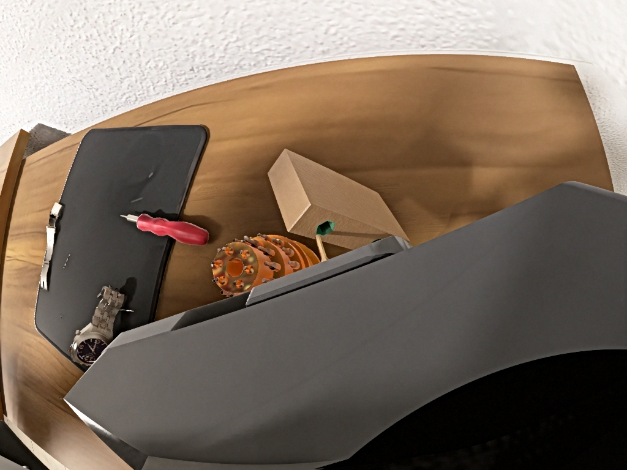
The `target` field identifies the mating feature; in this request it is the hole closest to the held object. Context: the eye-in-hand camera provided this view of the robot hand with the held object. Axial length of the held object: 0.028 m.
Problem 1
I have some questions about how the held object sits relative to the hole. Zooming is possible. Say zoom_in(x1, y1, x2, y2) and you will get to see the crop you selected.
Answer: zoom_in(260, 200, 360, 300)
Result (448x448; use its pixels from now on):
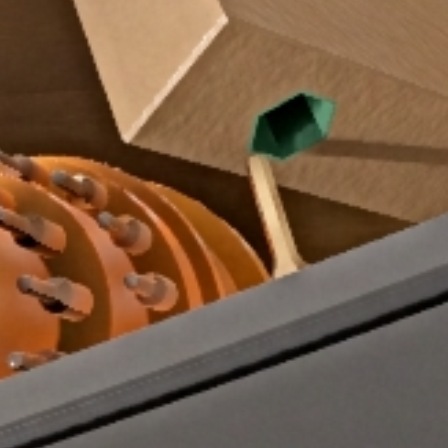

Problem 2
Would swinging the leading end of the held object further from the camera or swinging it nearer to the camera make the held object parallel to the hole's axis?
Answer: further

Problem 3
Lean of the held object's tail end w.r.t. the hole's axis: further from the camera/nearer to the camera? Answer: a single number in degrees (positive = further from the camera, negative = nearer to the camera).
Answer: 20

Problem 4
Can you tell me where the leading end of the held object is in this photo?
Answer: (254, 155)

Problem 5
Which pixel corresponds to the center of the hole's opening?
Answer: (292, 126)

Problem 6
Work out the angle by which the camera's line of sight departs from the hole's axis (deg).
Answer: 51°

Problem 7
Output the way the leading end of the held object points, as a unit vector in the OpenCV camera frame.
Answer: [-0.28, -0.91, 0.31]

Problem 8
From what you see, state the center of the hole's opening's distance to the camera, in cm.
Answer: 11.9 cm

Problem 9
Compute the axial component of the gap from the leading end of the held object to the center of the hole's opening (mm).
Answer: 1.4 mm

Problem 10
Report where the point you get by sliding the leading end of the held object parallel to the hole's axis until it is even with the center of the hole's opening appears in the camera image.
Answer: (249, 143)
